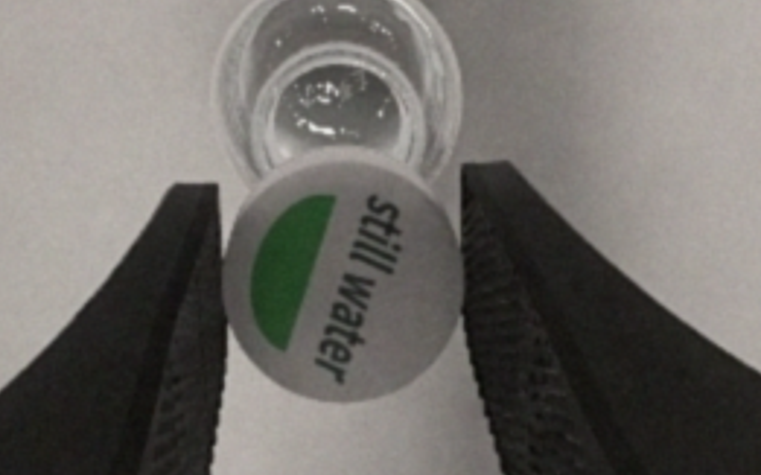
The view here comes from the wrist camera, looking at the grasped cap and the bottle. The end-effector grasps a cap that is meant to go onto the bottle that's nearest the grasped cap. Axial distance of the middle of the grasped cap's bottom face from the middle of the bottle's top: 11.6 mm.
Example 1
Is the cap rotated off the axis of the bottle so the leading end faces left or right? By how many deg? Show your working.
Leading end at (342, 257)
10 mm back along its center line: (343, 279)
If it were straight, that would be at (343, 278)
The difference has a component of 0.2 px left
At about 7.86 px/mm, that's 0.2 / 7.86 = 0.0 mm
Its tail end leans asin(0.0 / 10) = 0° that way
Answer: 0°

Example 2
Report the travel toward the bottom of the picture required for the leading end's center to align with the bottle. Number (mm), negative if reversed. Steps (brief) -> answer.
Leading end at (342, 257), bottle at (338, 135)
Gap along the axis ≈ 11.6 mm
Pushed straight on, it lands at (341, 238)
Its miss has a component of 102.1 px toward the bottom of the picture
Scale that way ≈ 6.63 px/mm
Offset = 102.1 / 6.63 = 15.4 mm
Answer: -15.4

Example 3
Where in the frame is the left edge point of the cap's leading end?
(228, 257)

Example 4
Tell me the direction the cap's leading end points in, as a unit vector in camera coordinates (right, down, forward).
[0.00, -0.01, 1.00]

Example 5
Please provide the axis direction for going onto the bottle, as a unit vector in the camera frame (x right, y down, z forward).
[-0.01, 0.01, 1.00]
